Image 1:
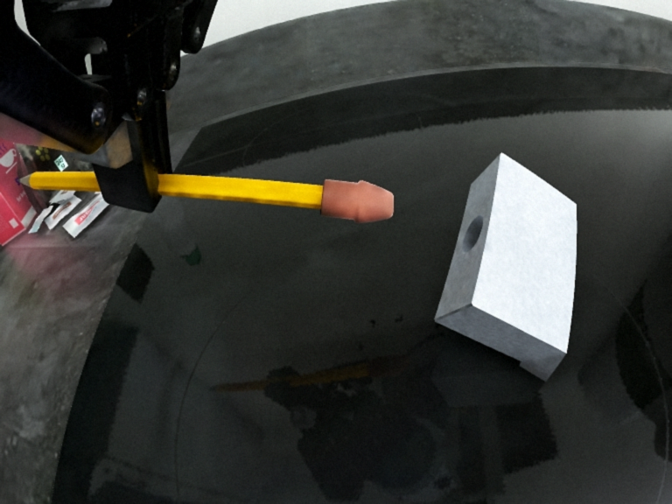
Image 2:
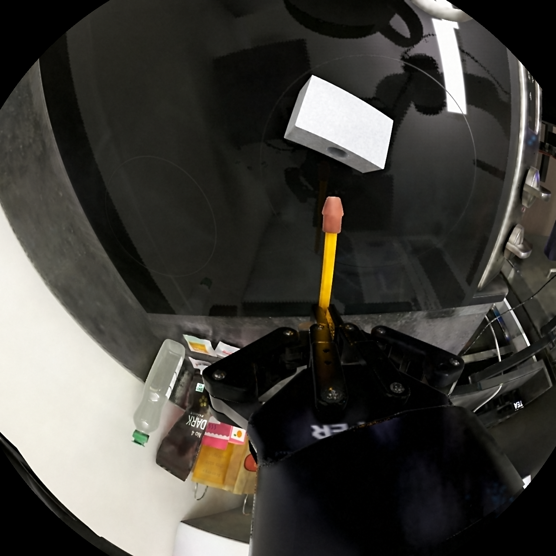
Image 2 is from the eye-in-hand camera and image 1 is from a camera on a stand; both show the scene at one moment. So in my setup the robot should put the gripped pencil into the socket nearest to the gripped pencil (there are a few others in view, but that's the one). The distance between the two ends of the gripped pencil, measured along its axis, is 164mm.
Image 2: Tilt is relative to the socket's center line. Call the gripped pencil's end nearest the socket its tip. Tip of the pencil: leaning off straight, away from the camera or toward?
Toward
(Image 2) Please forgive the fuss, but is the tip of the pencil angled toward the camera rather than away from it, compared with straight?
Yes
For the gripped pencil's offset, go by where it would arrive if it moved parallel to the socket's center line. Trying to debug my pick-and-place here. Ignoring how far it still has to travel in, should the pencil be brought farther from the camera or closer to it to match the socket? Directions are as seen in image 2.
Closer
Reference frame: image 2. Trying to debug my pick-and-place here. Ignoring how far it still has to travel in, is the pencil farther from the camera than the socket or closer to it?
Farther
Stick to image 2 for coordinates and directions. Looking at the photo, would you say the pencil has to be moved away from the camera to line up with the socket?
No
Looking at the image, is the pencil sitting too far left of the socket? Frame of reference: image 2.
No
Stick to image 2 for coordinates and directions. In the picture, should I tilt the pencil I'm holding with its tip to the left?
No
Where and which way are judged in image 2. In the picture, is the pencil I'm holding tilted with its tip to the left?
Yes
